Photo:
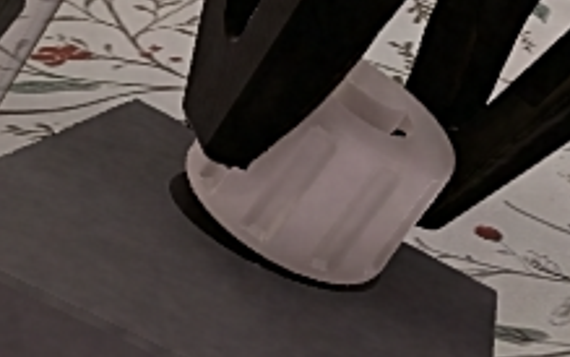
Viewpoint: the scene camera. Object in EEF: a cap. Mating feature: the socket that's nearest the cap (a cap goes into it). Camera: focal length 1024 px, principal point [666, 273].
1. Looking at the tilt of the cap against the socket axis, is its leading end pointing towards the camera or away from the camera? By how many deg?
away, 9°

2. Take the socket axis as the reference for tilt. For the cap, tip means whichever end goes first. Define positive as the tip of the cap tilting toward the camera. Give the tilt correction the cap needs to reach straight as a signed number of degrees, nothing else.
9

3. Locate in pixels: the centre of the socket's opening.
[280, 230]

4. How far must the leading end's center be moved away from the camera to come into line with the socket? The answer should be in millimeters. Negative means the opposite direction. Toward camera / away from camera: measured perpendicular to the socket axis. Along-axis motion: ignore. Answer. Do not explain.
-0.1

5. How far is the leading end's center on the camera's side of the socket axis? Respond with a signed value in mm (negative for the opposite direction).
-0.1

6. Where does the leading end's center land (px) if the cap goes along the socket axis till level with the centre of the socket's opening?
[279, 229]

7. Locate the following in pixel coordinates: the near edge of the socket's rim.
[259, 266]

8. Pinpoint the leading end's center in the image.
[290, 209]

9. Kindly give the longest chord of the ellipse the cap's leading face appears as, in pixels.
226 px

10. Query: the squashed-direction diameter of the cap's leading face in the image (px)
100 px

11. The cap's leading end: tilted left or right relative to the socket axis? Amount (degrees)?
left, 6°

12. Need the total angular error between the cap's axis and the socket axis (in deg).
10°
